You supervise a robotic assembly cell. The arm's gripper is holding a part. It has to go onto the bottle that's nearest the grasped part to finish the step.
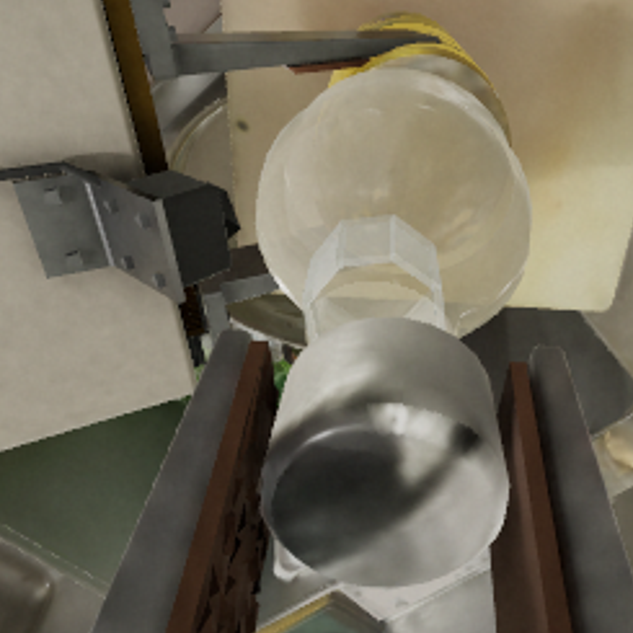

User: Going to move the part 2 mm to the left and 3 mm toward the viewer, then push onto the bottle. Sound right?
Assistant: Yes. It's already straight, so go ahead.
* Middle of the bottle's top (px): (374, 319)
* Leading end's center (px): (388, 405)
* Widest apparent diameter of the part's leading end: 209 px
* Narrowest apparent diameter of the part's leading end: 164 px
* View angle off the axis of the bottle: 32°
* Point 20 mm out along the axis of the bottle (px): (371, 395)
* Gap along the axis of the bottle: 18 mm
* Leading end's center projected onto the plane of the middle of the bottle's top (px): (388, 336)
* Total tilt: 1°
